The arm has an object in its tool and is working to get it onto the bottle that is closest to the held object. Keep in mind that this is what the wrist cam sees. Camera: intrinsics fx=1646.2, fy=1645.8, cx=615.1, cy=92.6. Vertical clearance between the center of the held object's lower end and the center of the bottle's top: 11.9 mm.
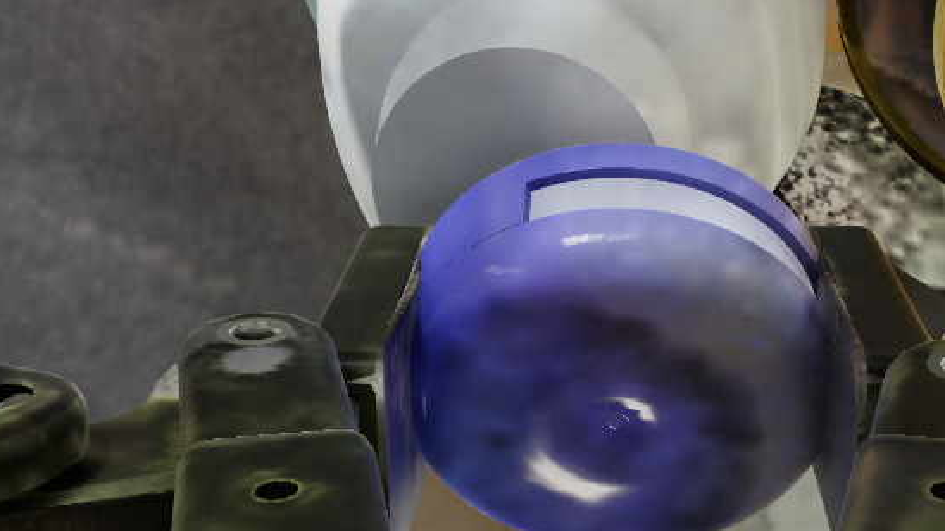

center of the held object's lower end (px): [620, 304]
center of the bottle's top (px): [516, 188]
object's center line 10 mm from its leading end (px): [618, 379]
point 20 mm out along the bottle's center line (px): [485, 270]
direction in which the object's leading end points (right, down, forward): [0.01, -0.58, 0.81]
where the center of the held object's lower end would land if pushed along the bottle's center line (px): [629, 254]
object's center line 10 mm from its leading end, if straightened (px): [610, 353]
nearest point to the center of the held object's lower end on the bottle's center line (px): [498, 234]
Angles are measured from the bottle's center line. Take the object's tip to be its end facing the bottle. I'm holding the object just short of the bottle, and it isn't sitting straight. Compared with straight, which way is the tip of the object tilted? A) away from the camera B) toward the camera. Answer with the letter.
B
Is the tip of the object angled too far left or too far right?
Too far left
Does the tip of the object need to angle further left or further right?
Further right
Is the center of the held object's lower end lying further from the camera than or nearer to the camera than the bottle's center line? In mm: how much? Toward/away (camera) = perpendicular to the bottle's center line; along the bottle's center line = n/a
4 mm further
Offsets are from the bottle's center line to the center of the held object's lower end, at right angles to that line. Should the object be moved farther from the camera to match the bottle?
No
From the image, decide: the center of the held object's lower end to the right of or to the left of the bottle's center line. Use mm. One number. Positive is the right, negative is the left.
13
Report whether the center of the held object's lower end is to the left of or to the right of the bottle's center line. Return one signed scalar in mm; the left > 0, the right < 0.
-13
